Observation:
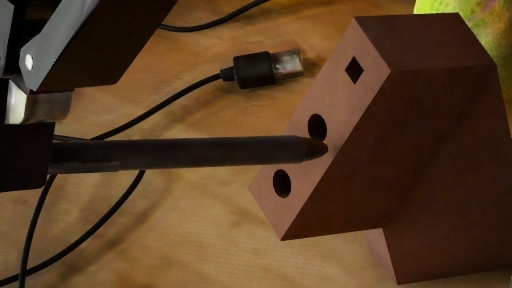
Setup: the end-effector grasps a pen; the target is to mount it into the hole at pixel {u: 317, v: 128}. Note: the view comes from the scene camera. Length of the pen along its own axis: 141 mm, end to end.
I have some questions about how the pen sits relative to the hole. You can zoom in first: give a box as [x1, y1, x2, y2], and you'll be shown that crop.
[220, 50, 400, 230]
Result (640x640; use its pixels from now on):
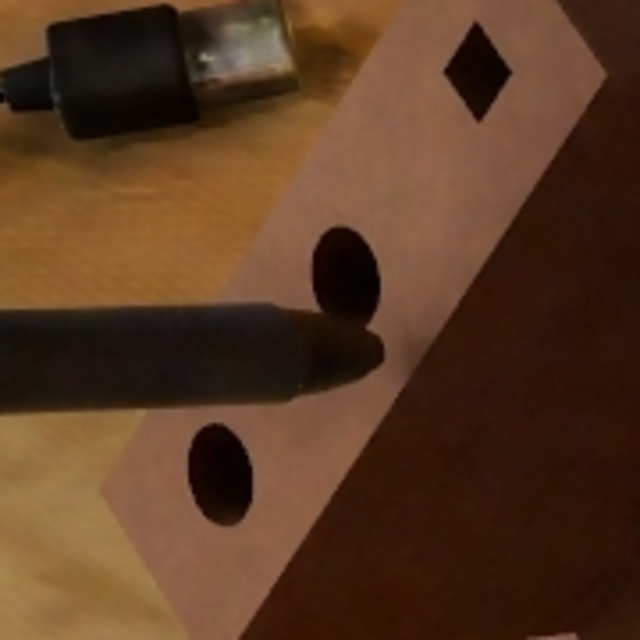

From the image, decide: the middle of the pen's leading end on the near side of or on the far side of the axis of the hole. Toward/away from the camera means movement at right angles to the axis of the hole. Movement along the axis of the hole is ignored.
Near side

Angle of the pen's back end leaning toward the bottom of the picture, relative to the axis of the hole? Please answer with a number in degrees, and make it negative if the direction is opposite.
-3

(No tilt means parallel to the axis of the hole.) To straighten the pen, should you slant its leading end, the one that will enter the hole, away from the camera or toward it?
away

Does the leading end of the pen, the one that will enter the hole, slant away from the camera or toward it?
toward
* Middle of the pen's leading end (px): (378, 350)
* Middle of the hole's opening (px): (345, 279)
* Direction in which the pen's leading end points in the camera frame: [0.82, -0.02, 0.57]
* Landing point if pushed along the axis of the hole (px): (401, 348)
